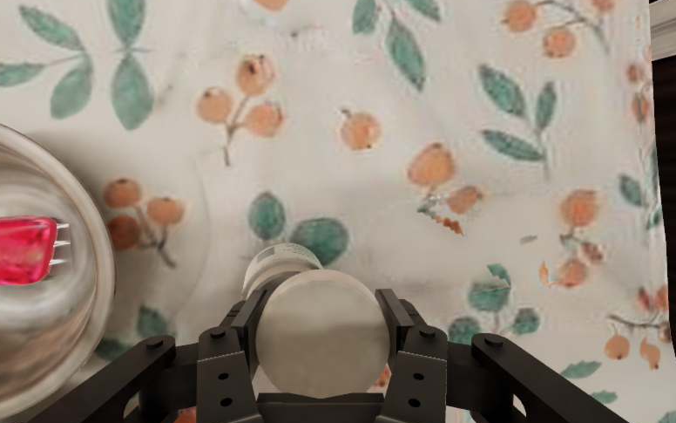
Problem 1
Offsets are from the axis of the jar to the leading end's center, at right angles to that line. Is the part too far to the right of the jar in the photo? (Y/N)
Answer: Y

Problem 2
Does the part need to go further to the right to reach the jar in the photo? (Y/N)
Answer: N

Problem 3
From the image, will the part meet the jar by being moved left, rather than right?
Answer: Yes

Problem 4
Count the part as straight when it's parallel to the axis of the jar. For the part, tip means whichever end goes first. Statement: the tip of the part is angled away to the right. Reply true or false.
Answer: true

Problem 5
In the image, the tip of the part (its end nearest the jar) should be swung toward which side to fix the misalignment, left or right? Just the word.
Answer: left

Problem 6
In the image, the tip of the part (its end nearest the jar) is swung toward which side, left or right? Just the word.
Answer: right
